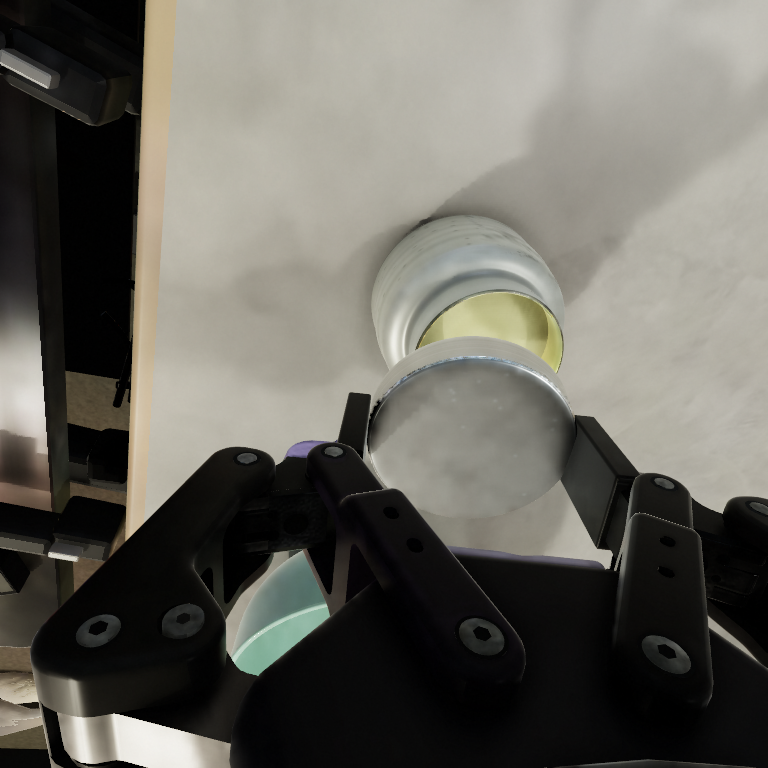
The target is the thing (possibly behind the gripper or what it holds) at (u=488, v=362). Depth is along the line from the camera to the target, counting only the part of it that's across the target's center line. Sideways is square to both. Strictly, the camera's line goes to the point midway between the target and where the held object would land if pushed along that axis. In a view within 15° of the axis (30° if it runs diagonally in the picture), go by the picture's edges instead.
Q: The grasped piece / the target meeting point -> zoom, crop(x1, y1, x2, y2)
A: crop(260, 200, 680, 620)
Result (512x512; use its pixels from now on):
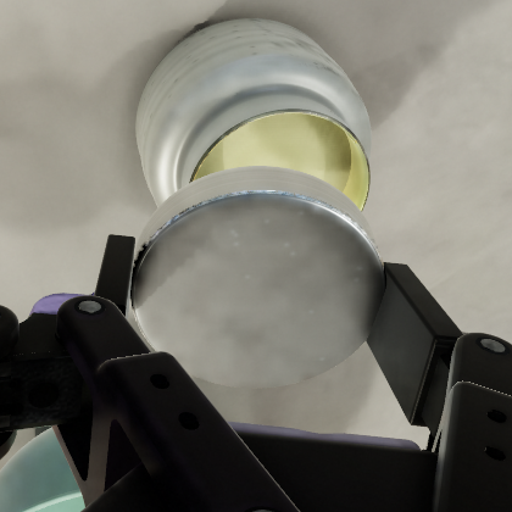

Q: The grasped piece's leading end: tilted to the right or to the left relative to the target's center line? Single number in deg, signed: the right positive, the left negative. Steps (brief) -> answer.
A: Leading end at (253, 271)
10 mm back along its center line: (255, 294)
If it were straight, that would be at (262, 294)
The difference has a component of 6.2 px to the left
At about 3.96 px/mm, that's 6.2 / 3.96 = 1.6 mm
Its tail end leans asin(1.6 / 10) = 9° that way, so its leading end points to the right
=> 9

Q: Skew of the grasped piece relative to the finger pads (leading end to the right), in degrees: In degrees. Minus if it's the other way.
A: 1
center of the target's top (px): (279, 197)
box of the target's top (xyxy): [187, 109, 370, 272]
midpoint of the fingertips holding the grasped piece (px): (253, 274)
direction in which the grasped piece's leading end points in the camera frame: [0.07, -0.55, 0.83]
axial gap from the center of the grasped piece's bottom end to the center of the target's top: 35.4 mm
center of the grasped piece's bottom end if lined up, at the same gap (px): (314, 263)
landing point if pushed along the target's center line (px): (226, 203)
